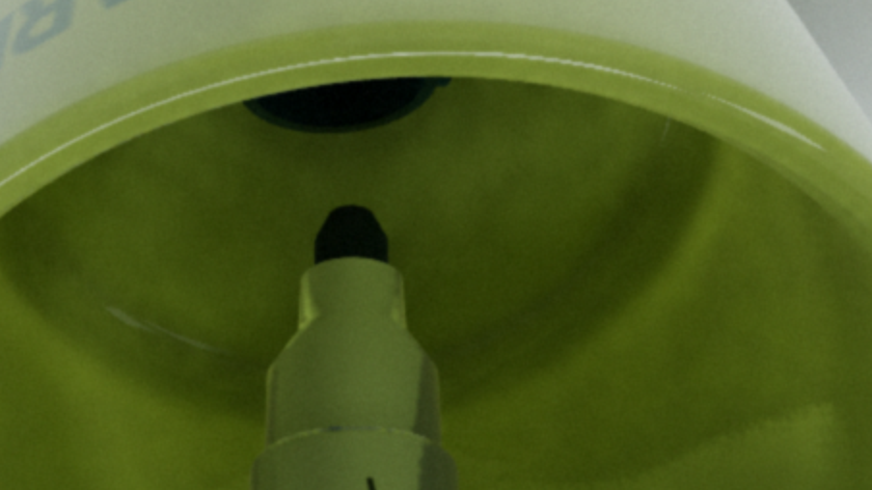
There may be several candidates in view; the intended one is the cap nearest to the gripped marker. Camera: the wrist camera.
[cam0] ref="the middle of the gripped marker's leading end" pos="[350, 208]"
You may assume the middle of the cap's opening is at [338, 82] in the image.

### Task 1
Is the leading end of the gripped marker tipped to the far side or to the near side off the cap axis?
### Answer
Far side
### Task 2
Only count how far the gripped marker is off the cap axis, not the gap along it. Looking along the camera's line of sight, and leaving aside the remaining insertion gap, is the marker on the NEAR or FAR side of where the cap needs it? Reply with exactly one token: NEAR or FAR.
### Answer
FAR
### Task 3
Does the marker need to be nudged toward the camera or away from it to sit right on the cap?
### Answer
Toward it
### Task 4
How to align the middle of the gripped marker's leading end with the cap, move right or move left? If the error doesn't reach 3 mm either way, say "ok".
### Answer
ok
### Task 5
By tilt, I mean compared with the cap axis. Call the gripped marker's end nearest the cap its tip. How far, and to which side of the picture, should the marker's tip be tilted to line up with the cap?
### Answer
3.5° to the left
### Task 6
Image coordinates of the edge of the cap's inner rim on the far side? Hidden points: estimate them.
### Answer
[341, 126]
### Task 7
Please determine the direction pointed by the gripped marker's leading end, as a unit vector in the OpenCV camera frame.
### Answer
[-0.02, -0.92, 0.39]
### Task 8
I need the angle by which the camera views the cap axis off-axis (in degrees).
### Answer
59.1°
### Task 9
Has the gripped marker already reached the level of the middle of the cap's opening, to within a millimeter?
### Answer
No
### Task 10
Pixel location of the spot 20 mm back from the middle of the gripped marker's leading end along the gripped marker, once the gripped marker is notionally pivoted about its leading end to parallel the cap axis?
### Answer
[368, 422]
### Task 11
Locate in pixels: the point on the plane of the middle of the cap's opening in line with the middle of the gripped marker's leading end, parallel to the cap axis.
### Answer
[342, 102]
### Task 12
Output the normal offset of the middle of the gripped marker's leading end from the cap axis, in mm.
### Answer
3.4 mm
